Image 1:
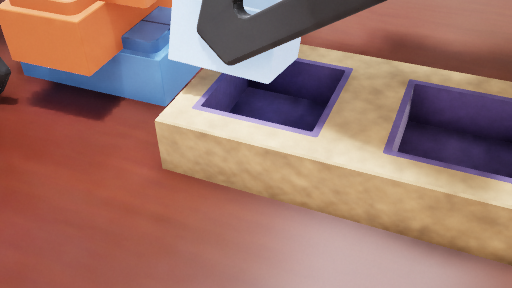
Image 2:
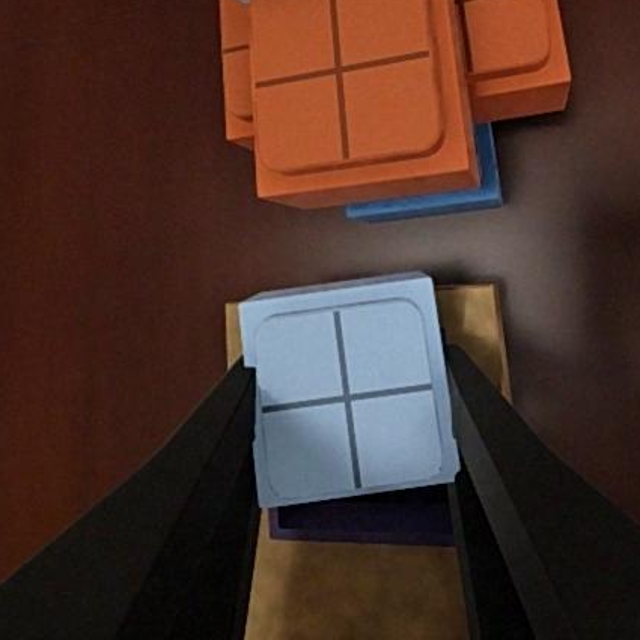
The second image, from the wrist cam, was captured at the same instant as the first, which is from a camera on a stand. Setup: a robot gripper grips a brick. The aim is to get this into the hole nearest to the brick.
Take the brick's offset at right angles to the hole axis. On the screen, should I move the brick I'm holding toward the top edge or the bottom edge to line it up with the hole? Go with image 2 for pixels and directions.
bottom
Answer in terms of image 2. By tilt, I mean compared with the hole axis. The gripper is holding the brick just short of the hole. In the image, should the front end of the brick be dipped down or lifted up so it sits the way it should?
down
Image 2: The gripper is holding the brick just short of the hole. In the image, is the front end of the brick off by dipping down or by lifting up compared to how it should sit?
up
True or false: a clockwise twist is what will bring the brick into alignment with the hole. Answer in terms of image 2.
True
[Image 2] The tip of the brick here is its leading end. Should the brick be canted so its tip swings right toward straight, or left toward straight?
Right
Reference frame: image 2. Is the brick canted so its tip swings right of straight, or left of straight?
Left
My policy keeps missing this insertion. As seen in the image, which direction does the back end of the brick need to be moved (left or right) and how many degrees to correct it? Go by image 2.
Left, 16 degrees
